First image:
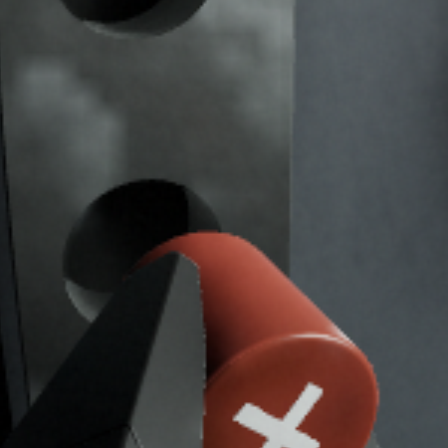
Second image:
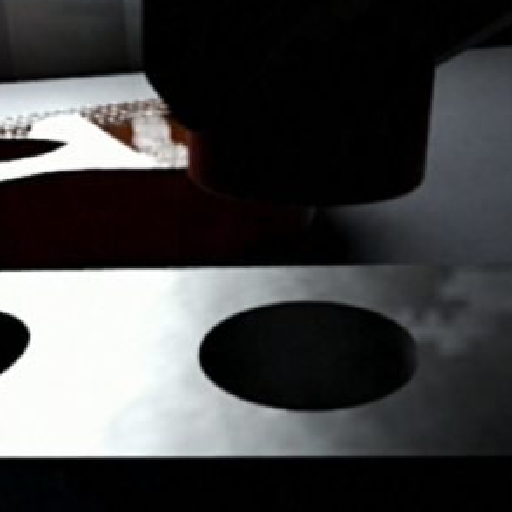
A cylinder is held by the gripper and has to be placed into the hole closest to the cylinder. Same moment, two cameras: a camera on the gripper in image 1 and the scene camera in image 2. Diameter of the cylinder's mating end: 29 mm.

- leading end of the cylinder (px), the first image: [193, 316]
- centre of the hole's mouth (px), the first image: [145, 260]
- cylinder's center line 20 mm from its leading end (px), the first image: [247, 384]
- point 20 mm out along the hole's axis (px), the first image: [181, 308]
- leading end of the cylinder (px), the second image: [303, 177]
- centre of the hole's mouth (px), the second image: [307, 348]
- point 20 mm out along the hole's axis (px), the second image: [306, 208]
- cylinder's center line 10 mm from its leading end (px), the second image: [307, 96]
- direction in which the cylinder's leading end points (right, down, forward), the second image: [0.00, 0.95, 0.33]
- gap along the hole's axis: 24 mm
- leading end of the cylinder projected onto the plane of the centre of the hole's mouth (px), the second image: [305, 346]
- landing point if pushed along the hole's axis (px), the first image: [148, 258]
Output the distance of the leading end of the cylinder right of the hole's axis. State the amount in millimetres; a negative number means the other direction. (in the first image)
1
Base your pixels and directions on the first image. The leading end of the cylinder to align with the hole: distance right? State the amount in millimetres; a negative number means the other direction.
-1
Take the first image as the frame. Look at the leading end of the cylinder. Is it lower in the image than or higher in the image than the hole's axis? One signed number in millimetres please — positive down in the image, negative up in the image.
0
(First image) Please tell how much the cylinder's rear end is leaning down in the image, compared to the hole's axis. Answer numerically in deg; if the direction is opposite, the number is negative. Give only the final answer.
3
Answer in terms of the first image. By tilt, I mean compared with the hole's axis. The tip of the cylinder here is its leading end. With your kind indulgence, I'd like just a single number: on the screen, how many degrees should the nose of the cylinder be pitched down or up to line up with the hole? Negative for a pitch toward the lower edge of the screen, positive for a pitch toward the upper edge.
-3°
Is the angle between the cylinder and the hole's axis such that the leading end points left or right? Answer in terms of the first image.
left
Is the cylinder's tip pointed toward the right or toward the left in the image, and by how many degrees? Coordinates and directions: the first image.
Toward the left, 2°
